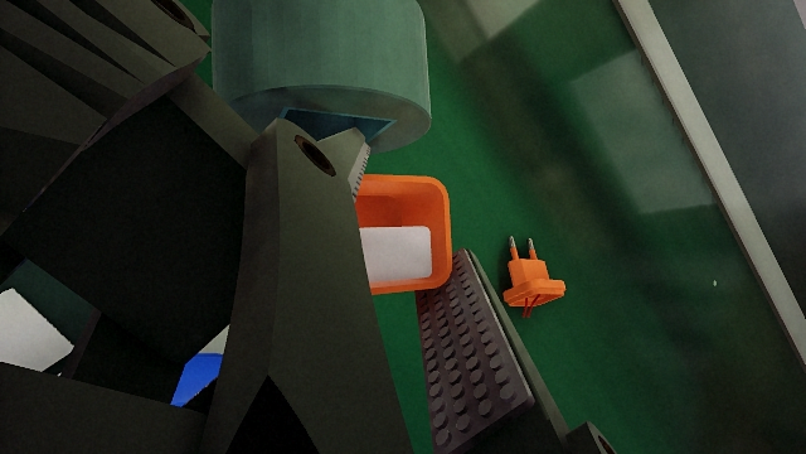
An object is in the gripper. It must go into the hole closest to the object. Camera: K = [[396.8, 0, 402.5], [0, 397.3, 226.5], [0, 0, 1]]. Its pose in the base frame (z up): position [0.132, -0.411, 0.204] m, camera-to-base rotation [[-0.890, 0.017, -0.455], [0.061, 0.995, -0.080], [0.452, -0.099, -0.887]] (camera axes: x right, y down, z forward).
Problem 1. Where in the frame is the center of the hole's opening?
(328, 132)
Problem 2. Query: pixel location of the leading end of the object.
(377, 184)
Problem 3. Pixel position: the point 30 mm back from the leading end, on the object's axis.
(381, 278)
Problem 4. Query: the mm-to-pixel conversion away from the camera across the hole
0.9
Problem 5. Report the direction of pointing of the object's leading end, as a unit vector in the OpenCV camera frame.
[-0.05, -1.00, 0.05]
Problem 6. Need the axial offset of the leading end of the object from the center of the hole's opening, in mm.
22 mm
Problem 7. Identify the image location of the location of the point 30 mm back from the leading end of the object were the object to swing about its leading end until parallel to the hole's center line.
(382, 278)
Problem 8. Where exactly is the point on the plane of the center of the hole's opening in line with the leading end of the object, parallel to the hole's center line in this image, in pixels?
(373, 117)
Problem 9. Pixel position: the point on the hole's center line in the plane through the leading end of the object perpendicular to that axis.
(330, 193)
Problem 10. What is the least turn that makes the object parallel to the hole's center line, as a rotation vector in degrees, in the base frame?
[2, 0, 0]
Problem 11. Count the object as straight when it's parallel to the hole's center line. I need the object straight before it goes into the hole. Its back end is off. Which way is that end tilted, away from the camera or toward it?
Away from the camera.
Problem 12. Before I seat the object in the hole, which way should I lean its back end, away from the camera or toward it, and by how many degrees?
Toward the camera, by 2 degrees.
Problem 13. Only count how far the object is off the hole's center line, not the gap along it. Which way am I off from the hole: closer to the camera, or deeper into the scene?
Closer to the camera.
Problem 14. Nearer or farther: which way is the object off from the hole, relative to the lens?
Nearer
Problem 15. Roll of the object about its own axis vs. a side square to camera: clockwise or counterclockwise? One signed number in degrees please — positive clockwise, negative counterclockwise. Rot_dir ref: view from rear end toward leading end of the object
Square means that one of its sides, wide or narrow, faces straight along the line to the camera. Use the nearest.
22
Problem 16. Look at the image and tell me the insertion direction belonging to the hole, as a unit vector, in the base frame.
[0.00, -1.00, 0.00]
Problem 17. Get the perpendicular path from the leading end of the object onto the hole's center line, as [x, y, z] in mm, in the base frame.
[9.7, 0.0, -18.1]
